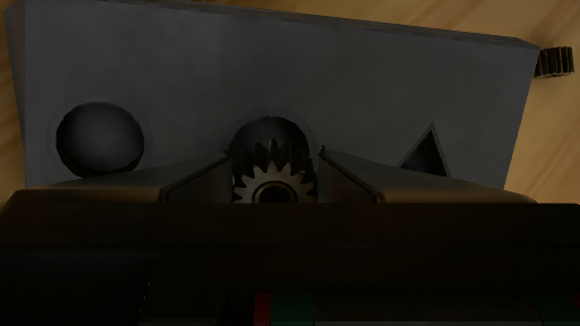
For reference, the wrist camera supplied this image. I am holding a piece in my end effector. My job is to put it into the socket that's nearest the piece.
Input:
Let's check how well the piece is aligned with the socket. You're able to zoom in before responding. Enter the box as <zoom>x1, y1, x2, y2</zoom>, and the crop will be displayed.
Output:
<zoom>160, 40, 340, 220</zoom>
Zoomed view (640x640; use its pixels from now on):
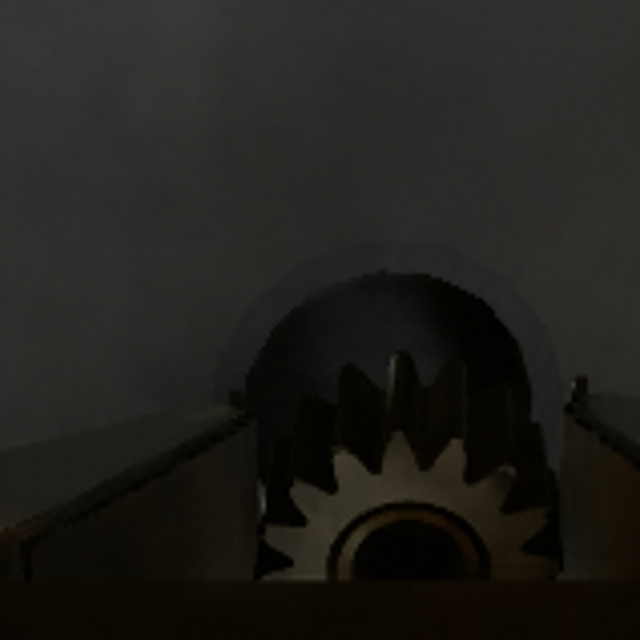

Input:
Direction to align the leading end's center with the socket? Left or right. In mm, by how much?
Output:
0 mm

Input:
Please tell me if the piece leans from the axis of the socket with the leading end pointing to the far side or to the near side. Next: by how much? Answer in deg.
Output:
near side, 1°

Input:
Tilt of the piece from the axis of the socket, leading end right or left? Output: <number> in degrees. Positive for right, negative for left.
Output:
9

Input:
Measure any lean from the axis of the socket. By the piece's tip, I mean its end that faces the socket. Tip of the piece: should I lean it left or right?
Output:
Left.

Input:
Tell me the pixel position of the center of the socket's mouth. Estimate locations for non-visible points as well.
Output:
[388, 411]

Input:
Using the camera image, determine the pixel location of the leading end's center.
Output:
[412, 482]

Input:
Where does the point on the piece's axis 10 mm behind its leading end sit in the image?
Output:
[409, 553]

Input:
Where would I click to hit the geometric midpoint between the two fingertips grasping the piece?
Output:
[408, 492]

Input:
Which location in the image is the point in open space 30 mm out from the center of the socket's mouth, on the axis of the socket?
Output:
[448, 588]

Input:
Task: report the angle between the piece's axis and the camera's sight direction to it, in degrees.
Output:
25°

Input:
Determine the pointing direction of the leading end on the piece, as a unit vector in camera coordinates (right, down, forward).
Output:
[0.00, -0.41, 0.91]

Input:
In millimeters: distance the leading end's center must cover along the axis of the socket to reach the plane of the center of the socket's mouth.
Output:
13 mm

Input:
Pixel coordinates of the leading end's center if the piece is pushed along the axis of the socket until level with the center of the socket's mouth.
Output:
[388, 411]
